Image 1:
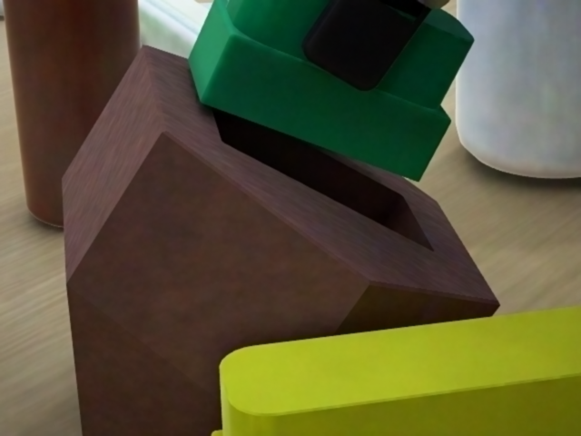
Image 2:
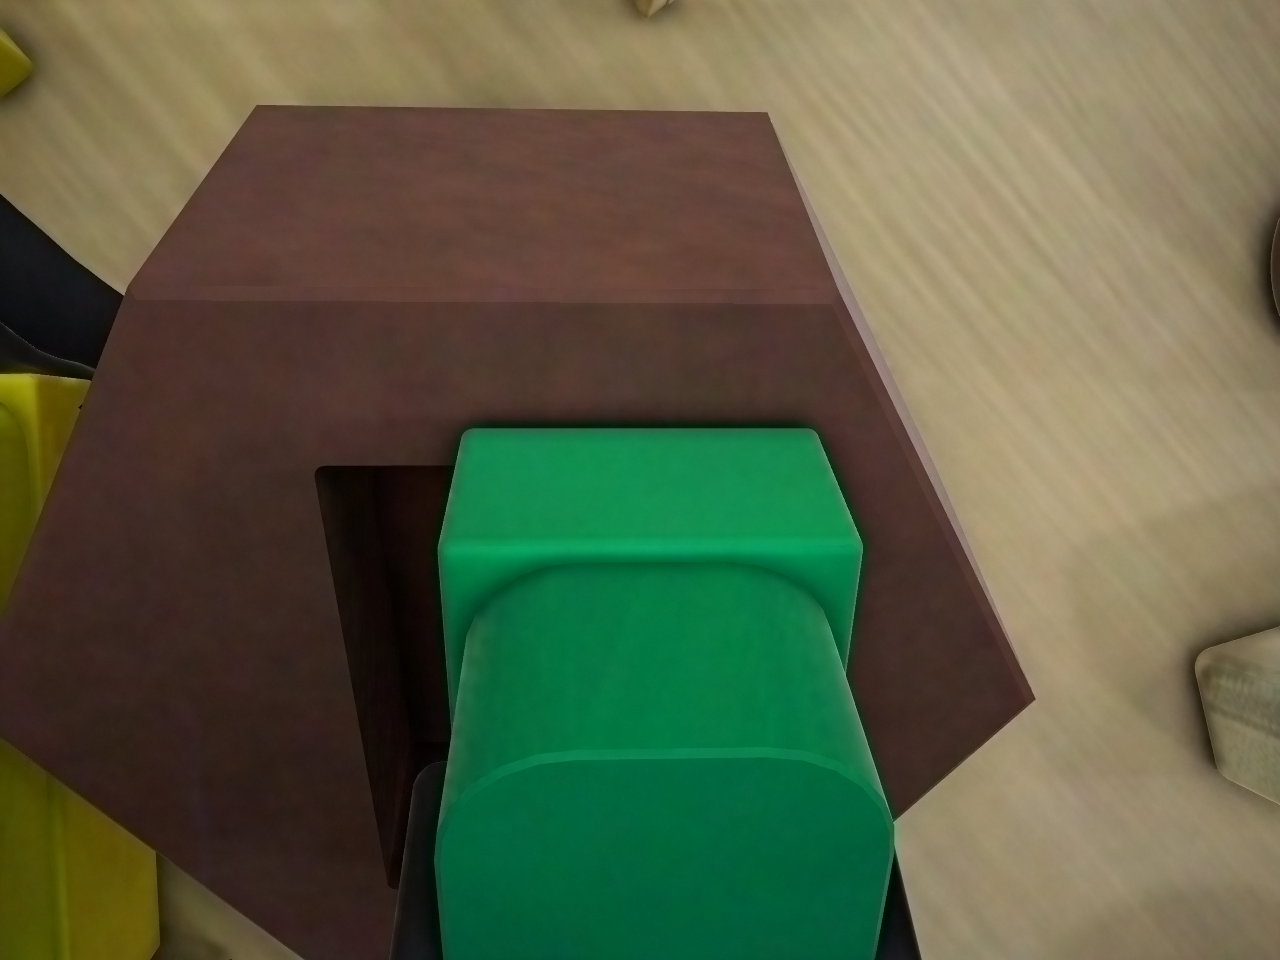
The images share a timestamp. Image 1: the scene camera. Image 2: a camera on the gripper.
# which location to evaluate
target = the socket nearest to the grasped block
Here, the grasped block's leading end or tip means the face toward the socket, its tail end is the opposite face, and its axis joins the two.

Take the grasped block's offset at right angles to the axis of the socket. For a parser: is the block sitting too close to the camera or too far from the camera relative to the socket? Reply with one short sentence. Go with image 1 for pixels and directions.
It is too far from the camera.
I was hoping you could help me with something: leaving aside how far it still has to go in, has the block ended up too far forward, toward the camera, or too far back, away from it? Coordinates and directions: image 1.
back
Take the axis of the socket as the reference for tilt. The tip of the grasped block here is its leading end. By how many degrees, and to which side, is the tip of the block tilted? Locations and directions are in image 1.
7.3° to the right
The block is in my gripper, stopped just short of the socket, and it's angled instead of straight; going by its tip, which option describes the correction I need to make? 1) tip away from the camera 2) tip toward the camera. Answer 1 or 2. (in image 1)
2
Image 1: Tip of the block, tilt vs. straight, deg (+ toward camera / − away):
-3.1°
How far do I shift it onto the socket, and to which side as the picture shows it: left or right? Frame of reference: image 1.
11 mm to the right
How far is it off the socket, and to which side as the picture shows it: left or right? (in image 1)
11 mm to the left
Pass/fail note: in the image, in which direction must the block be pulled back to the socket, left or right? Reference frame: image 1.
Right
